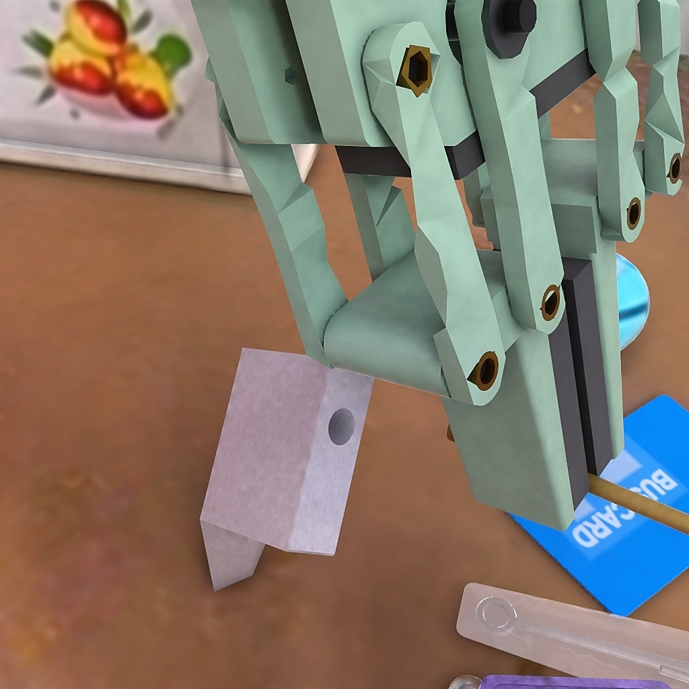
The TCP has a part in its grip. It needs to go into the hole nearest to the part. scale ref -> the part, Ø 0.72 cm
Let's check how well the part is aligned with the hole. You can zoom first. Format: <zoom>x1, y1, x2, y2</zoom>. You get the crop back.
<zoom>240, 300, 480, 540</zoom>
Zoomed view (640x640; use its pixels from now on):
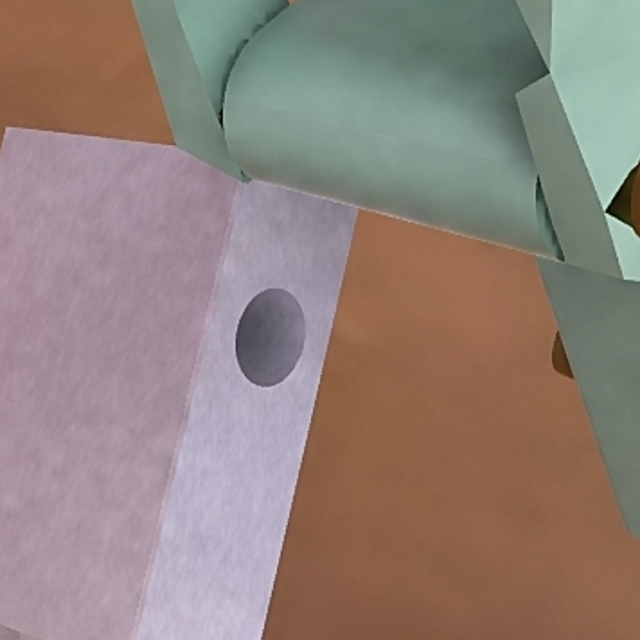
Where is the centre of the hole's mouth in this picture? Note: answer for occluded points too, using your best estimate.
[270, 337]
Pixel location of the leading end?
[574, 335]
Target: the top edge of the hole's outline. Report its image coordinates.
[280, 288]
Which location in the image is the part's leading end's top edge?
[588, 297]
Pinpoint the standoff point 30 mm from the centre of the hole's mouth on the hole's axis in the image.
[510, 384]
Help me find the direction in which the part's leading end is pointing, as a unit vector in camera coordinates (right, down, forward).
[-0.77, -0.30, 0.56]
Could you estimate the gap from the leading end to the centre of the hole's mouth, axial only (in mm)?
35
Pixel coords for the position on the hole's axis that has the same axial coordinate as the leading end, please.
[556, 393]
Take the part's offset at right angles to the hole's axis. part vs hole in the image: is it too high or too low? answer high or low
high
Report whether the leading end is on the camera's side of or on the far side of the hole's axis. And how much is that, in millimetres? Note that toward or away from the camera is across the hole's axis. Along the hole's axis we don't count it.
1 mm to the far side
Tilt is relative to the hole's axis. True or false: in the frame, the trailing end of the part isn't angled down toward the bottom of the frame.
False
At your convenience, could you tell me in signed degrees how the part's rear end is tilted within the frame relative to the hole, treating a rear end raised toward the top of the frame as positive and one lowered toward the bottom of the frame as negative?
-12°
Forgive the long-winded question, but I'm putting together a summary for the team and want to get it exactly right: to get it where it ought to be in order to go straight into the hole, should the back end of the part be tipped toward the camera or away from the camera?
Toward
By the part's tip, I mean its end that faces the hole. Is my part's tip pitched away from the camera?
No.
